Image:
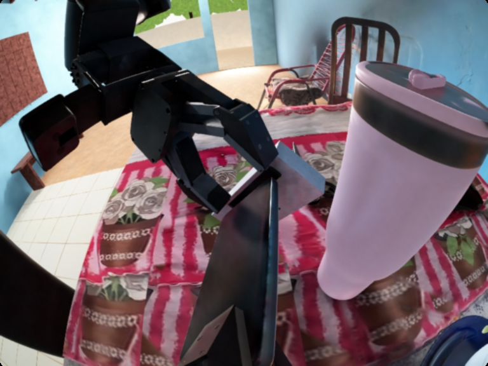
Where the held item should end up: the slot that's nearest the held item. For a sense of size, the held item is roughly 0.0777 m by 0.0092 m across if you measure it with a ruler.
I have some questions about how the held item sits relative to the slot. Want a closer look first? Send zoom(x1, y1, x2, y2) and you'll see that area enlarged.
zoom(100, 120, 340, 360)
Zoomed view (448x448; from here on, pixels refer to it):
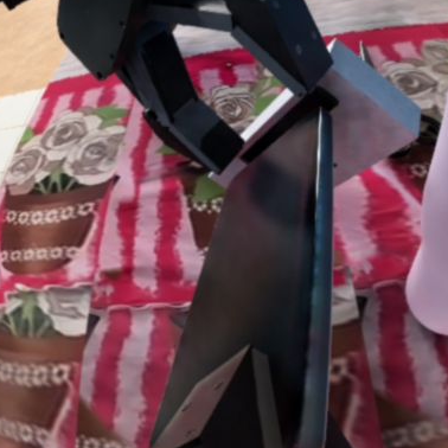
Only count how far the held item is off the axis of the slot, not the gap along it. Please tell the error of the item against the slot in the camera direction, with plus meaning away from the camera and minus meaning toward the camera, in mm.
-2.3 mm
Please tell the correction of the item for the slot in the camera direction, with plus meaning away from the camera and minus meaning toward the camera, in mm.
+2.3 mm
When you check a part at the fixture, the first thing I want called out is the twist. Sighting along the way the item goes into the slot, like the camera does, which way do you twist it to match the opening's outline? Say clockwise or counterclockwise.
counterclockwise
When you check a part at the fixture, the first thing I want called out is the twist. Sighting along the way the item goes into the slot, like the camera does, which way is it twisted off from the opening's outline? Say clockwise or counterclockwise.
clockwise
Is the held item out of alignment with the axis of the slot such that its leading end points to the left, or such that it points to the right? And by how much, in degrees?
8° left
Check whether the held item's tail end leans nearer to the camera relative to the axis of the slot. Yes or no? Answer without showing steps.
Yes
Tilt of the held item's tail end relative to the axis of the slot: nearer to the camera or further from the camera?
Nearer
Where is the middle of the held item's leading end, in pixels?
(277, 148)
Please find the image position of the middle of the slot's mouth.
(283, 134)
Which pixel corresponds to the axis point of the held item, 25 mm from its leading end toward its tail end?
(271, 177)
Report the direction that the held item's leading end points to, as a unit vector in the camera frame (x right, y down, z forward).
[0.13, -0.51, 0.85]
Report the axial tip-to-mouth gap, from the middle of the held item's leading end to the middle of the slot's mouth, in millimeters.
12.5
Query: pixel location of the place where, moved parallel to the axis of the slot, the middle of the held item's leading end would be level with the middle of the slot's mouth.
(284, 132)
